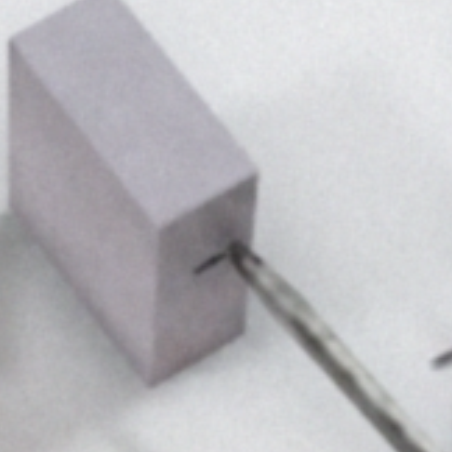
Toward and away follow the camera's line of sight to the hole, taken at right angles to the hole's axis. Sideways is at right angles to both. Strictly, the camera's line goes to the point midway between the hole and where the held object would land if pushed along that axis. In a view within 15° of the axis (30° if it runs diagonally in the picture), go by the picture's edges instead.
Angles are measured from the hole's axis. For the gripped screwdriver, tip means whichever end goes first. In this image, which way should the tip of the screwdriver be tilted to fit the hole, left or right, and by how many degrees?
Right, 4 degrees
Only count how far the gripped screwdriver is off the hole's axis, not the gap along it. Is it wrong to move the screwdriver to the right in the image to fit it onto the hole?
Yes
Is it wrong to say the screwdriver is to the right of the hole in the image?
No
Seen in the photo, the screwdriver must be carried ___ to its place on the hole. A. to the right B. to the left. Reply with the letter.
B
